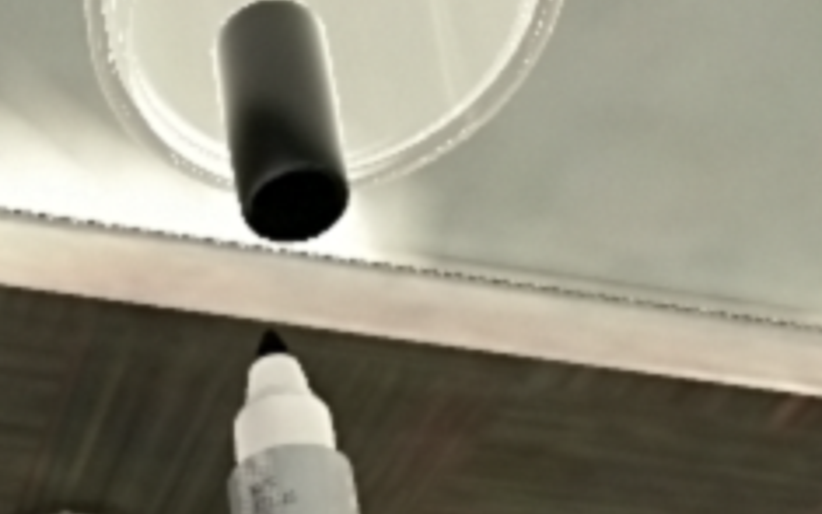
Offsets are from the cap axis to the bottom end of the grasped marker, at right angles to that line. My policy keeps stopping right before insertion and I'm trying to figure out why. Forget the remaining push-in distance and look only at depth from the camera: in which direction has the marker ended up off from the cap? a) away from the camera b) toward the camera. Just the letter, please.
b

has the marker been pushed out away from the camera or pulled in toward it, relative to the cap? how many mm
pulled in toward the camera, 7 mm

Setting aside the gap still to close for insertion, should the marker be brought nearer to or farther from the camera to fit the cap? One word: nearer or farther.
farther

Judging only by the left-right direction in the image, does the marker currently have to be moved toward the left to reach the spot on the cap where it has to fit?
No

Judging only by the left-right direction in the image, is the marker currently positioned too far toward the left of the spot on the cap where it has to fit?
Yes

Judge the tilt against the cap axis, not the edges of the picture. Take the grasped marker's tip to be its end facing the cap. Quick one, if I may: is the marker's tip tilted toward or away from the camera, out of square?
Toward

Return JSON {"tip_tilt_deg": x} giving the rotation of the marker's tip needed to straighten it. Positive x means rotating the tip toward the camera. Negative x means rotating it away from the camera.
{"tip_tilt_deg": -3}
